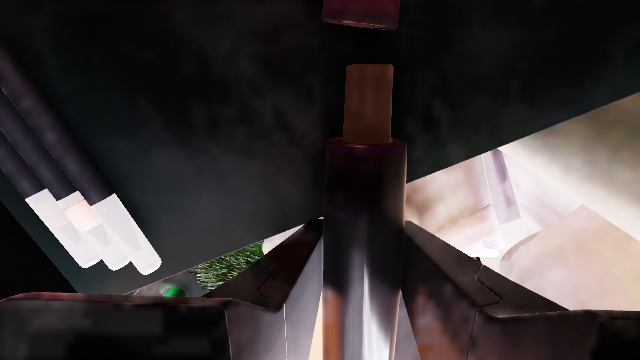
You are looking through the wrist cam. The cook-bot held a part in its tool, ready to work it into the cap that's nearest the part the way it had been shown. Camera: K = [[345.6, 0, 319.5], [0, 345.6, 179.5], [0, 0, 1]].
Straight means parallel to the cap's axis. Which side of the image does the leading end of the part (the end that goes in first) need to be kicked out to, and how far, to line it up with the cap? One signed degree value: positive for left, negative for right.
-7°

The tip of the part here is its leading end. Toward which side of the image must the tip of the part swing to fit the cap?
Right

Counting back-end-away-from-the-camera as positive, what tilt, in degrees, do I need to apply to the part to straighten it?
5 degrees

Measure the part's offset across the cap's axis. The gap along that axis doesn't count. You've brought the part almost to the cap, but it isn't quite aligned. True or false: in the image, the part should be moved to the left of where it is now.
True
